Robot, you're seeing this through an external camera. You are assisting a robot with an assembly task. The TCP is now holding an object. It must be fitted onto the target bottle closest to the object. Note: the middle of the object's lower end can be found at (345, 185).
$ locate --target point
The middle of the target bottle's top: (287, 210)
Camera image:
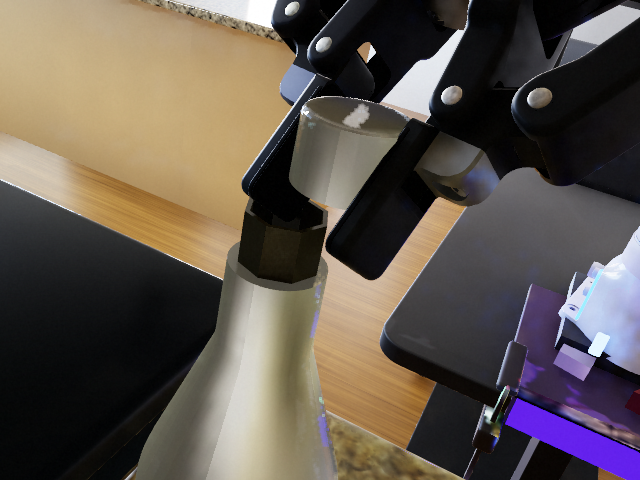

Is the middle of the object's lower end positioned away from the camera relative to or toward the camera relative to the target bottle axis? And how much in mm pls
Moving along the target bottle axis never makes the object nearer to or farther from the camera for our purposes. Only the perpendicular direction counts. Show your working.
Leading end at (345, 185), target bottle at (287, 210)
Gap along the axis ≈ 13.9 mm
Pushed straight on, it lands at (335, 230)
Its miss has a component of 9.7 px toward the camera
Scale that way ≈ 1.56 px/mm
Offset = 9.7 / 1.56 = 6.2 mm
=> Toward, 6.2 mm
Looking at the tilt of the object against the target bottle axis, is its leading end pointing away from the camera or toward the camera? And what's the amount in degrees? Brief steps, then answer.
Leading end at (345, 185)
10 mm back along its center line: (353, 150)
If it were straight, that would be at (353, 150)
The difference has a component of 0.1 px toward the camera
At about 1.26 px/mm, that's 0.1 / 1.26 = 0.1 mm
Its rear end leans asin(0.1 / 10) = 1° that way, so its leading end points away from the camera
=> Away, 1°
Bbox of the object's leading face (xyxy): [289, 162, 401, 212]
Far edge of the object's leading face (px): (347, 164)
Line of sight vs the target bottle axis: 64°
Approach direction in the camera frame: [-0.19, 0.86, 0.47]
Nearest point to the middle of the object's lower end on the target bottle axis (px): (295, 166)
